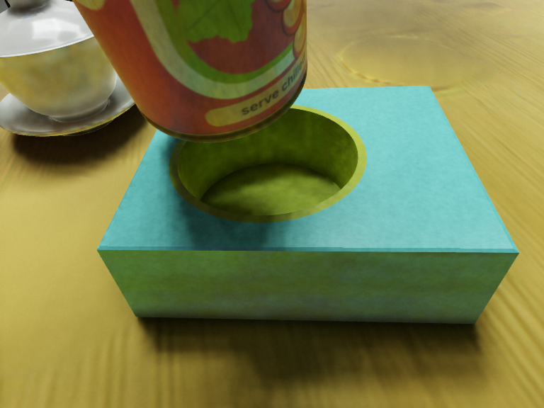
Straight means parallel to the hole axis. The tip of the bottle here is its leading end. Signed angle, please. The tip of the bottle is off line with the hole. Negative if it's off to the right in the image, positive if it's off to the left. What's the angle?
-4.7°

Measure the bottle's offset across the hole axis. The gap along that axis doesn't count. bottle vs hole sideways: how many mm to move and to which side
14.3 mm, right

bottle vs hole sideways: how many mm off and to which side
14.3 mm, left

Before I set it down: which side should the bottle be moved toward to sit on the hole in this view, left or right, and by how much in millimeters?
Right, 14.3 millimeters

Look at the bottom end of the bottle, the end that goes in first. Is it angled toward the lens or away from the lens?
away

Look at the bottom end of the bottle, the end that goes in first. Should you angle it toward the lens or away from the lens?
toward

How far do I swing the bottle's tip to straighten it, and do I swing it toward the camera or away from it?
18.6°, toward the camera

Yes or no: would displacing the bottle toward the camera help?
Yes

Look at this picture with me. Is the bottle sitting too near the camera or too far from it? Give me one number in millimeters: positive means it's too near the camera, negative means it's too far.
-17.9 mm
